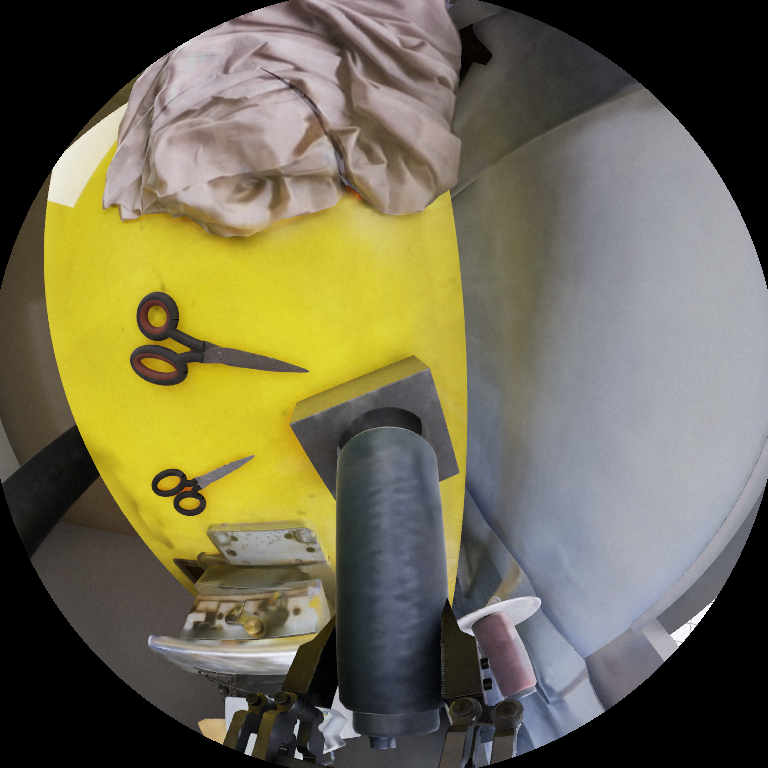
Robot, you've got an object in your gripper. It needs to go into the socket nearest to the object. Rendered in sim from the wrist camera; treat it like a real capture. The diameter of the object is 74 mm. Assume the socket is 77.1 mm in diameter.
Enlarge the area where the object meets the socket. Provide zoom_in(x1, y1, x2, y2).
zoom_in(260, 350, 660, 750)
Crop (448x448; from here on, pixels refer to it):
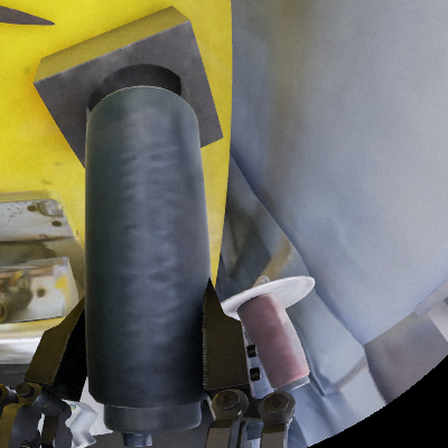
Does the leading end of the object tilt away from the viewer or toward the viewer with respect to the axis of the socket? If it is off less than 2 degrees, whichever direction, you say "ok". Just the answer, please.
Toward
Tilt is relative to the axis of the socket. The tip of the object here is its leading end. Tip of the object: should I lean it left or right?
Left.
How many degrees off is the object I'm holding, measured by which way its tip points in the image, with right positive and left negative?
10°
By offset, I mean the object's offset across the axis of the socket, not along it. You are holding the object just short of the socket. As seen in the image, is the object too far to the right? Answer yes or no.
No
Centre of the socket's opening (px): (140, 113)
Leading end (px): (142, 126)
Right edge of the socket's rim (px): (191, 97)
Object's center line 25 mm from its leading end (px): (143, 154)
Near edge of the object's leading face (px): (128, 86)
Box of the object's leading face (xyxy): [90, 84, 194, 159]
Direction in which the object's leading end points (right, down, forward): [-0.01, -0.47, 0.88]
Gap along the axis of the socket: 16.1 mm
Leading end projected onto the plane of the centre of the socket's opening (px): (138, 113)
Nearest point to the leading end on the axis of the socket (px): (144, 125)
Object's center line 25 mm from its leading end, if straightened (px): (149, 149)
